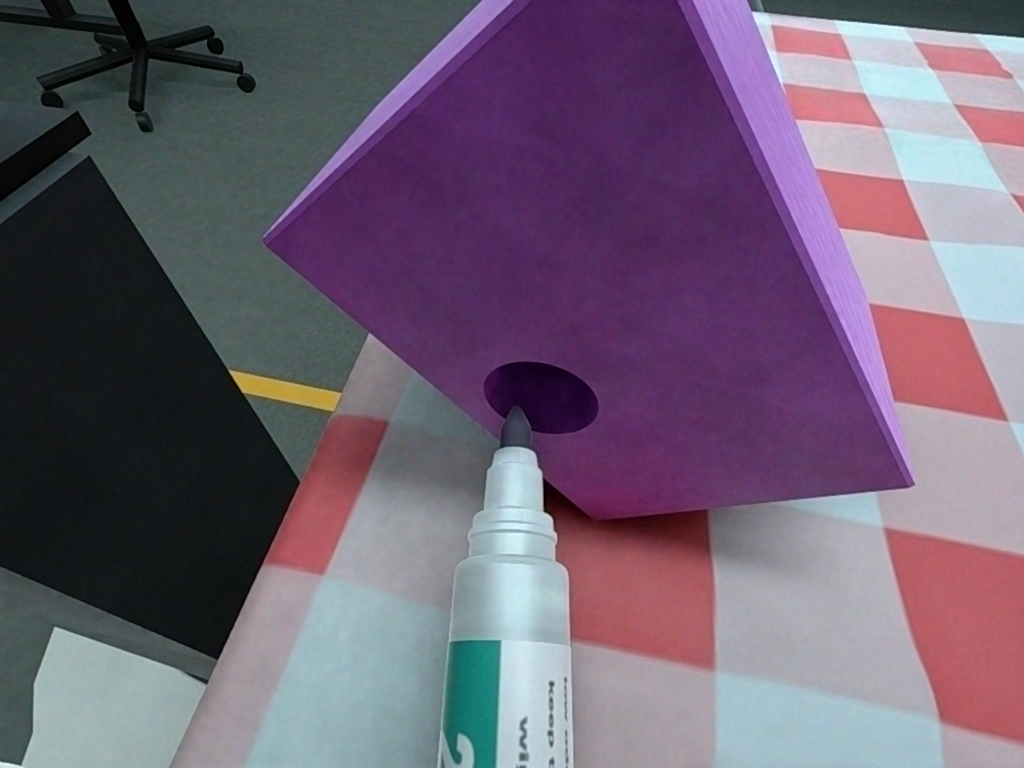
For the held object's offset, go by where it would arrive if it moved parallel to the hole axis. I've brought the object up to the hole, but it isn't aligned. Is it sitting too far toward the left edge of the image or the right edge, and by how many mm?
The left edge, 3 mm
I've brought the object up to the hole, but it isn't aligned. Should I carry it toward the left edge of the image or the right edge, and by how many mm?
The right edge, 3 mm
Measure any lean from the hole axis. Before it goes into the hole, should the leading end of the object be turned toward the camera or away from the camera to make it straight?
away
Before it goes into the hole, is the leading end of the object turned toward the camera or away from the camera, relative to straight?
toward
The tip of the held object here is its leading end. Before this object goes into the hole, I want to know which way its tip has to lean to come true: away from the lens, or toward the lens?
Away from the lens
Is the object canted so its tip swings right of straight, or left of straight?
Left
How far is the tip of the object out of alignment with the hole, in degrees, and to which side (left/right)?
12 degrees, left
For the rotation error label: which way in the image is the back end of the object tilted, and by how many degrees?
Right, 12°
